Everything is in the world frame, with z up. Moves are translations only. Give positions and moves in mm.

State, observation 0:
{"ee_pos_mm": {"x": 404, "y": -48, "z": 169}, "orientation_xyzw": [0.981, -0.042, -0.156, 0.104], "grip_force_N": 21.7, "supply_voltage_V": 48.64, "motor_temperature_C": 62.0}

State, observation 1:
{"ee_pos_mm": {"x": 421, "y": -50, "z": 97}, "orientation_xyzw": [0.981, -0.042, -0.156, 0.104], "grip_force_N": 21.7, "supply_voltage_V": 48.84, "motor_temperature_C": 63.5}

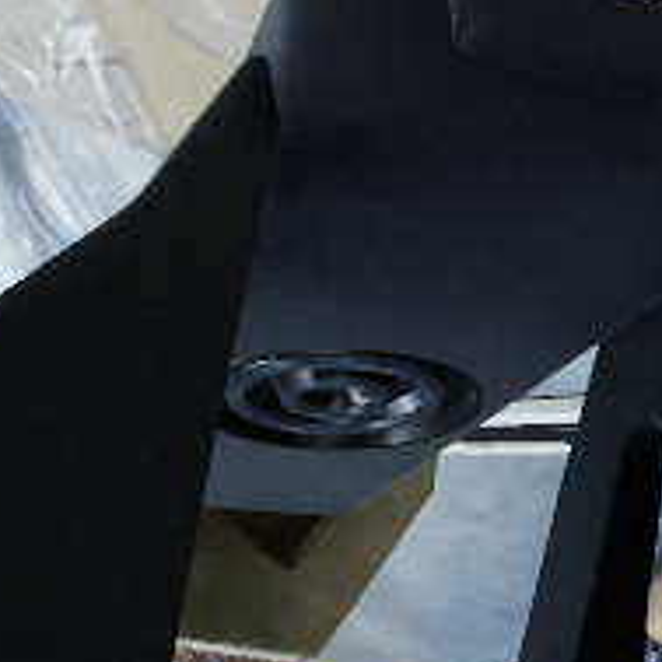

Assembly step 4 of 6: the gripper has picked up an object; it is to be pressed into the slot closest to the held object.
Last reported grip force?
21.7 N

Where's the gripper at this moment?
{"x": 421, "y": -50, "z": 97}

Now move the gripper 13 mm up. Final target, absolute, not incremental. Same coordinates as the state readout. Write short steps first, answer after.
Now at {"x": 421, "y": -50, "z": 97}
Move by {"x": 0, "y": 0, "z": 13}
x: 421 + 0 = 421
y: -50 + 0 = -50
z: 97 + 13 = 110
Answer: {"x": 421, "y": -50, "z": 110}

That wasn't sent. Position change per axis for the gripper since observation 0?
{"x": 17, "y": -2, "z": -72}
